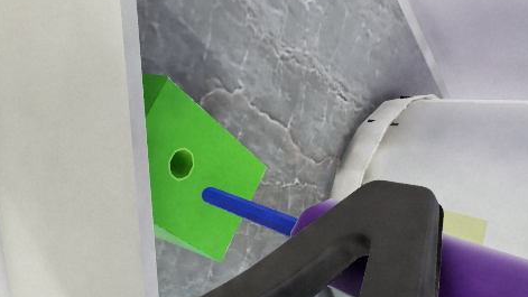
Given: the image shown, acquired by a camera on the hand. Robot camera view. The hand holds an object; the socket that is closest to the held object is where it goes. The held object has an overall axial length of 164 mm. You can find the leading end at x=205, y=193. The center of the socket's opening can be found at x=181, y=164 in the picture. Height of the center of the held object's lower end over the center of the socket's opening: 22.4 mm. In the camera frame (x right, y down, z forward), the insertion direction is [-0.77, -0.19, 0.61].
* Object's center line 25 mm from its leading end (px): x=258, y=214
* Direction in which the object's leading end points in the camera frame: [-0.66, -0.21, 0.72]
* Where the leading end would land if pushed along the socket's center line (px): x=157, y=179
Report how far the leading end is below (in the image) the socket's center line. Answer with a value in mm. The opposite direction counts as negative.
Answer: 6.8
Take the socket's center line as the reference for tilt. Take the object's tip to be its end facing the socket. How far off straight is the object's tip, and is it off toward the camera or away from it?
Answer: 8°, away from the camera
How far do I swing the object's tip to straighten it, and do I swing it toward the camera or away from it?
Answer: 8°, toward the camera
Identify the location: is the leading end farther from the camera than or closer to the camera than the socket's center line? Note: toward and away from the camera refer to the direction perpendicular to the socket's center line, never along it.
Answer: Closer
